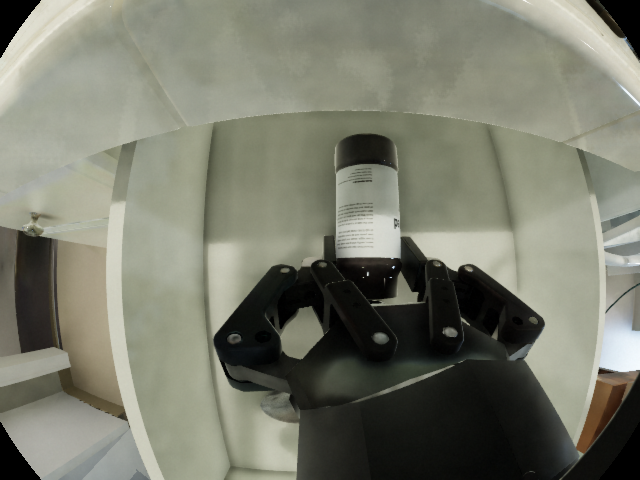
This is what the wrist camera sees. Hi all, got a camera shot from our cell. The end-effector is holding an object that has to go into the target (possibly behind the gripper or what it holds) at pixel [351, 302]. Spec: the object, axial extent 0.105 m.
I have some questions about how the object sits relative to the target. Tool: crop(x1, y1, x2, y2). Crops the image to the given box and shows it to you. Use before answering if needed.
crop(210, 90, 480, 360)
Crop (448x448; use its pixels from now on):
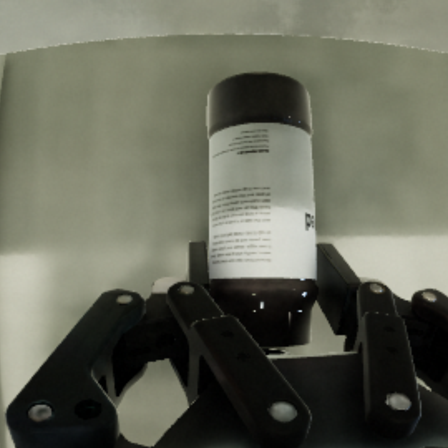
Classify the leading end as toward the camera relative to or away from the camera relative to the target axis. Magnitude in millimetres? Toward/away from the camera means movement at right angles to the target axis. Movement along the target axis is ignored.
Can't tell exactly from this view: somewhere between 14.0 mm toward and 11.0 mm away. I'd look again from closer, or from another side.
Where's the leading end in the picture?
(261, 341)
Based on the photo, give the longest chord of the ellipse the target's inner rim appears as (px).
99
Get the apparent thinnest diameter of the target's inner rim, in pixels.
11
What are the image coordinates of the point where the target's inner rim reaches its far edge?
(236, 347)
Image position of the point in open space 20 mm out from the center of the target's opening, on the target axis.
(235, 303)
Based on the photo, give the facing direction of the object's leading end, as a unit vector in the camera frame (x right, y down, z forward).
[-0.02, 0.99, -0.12]
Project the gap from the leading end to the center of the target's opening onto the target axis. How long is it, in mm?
4.8 mm
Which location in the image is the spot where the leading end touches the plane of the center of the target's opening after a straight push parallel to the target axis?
(261, 353)
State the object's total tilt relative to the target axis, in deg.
1
